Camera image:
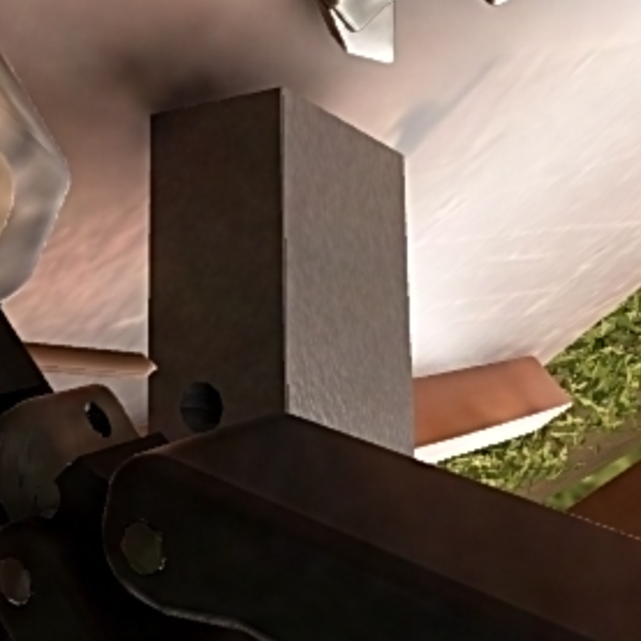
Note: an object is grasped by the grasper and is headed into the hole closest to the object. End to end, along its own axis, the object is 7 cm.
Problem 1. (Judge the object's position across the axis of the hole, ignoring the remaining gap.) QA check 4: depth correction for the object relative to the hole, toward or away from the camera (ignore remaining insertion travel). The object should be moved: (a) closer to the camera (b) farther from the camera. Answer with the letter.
b
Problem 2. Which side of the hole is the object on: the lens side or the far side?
the lens side
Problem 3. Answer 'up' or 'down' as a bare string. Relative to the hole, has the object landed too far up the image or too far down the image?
up
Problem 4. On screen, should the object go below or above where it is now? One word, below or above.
below
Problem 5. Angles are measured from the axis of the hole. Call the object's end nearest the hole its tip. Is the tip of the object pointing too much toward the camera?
Yes
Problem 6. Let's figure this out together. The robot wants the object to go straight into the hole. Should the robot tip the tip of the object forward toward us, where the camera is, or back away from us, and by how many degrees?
Back away from us, 11 degrees.
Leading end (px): (157, 367)
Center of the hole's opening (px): (201, 407)
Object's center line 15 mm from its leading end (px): (90, 361)
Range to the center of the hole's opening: 18.8 cm
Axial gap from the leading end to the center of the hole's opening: 19.1 mm
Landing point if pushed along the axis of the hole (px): (216, 373)
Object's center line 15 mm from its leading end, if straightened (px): (103, 362)
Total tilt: 11°
